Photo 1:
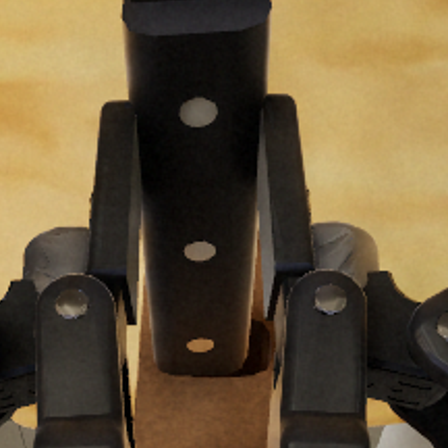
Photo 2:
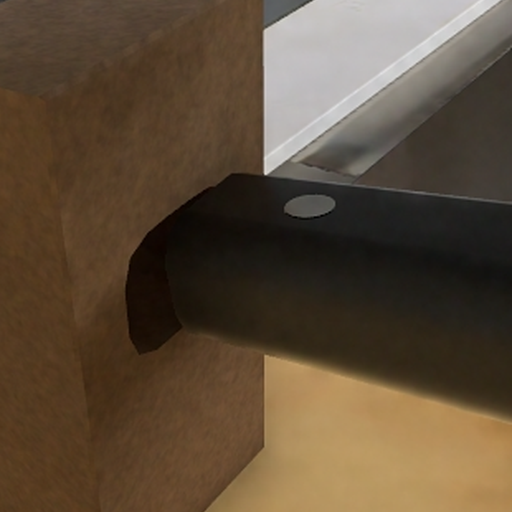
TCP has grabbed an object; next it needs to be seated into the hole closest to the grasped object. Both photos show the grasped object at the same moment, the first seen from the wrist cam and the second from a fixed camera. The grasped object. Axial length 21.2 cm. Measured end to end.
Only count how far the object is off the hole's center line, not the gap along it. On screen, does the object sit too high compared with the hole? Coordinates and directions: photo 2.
Yes

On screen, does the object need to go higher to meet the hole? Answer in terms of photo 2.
No

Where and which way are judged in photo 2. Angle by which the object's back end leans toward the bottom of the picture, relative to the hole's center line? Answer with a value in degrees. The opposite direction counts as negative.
-7

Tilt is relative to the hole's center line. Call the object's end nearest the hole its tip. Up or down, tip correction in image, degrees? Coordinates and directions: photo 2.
Up 7°

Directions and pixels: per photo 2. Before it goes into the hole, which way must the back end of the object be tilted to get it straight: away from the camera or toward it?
The back end must be tilted 6° away from the camera.

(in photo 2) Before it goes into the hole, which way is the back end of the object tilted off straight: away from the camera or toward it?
The back end is tilted 6° toward the camera.

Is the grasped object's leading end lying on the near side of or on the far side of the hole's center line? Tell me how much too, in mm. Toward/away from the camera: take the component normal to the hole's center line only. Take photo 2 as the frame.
Far side, 4 mm
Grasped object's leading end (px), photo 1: (200, 345)
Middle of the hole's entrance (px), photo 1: (222, 347)
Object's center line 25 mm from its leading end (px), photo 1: (199, 297)
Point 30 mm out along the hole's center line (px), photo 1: (222, 275)
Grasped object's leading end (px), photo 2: (214, 249)
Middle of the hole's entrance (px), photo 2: (183, 268)
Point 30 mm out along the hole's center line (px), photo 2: (369, 335)
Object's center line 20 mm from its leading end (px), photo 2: (332, 272)
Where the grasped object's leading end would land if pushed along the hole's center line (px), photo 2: (205, 247)
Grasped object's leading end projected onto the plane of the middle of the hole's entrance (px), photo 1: (200, 349)

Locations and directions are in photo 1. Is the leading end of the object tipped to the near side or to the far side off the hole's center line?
Far side

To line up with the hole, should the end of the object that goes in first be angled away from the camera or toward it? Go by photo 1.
toward
